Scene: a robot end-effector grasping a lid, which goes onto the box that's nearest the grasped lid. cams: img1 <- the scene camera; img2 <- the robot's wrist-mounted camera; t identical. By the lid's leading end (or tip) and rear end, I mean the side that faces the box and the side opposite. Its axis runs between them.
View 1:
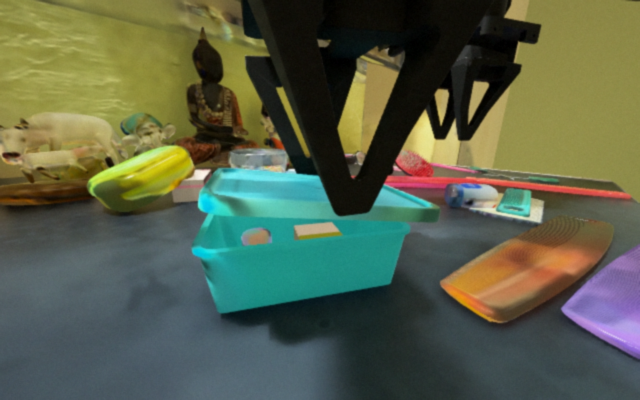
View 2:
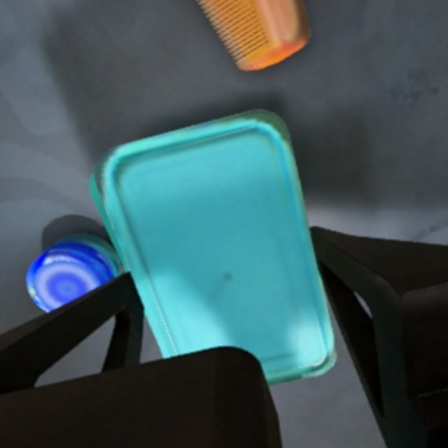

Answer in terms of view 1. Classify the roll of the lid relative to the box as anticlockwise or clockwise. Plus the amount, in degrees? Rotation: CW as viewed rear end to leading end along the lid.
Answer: Anticlockwise, 1°
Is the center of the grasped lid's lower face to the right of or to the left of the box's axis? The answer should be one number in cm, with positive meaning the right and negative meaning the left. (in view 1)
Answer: 0.93
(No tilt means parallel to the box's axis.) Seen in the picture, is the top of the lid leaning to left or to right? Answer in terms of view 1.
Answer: right
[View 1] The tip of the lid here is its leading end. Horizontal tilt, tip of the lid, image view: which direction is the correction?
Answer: Right
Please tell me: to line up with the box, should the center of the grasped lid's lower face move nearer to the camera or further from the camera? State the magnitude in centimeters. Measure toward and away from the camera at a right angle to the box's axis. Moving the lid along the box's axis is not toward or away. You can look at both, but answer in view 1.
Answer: Further, 0.89 cm
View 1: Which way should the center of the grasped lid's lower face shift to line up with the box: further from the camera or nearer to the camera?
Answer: Further
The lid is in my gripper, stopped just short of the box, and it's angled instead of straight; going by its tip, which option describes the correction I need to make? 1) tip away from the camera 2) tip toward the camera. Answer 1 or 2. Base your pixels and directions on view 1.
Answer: 1
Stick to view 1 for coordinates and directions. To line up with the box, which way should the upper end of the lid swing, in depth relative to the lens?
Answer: Toward the lens
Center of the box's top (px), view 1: (302, 216)
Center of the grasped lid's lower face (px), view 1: (319, 197)
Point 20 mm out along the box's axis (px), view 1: (302, 182)
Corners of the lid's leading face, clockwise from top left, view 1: (216, 176), (375, 189), (449, 223), (192, 215)
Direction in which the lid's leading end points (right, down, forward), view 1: [-0.14, 0.96, 0.24]
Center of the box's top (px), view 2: (207, 269)
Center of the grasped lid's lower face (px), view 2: (226, 268)
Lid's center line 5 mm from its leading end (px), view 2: (226, 273)
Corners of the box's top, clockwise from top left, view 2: (78, 170), (256, 127), (305, 345), (170, 373)
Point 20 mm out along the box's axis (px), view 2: (203, 297)
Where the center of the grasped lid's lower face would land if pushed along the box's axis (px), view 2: (227, 250)
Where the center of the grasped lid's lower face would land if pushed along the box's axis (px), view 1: (318, 221)
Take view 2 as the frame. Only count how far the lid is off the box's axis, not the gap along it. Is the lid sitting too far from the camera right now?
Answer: No
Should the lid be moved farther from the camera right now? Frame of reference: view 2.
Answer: Yes
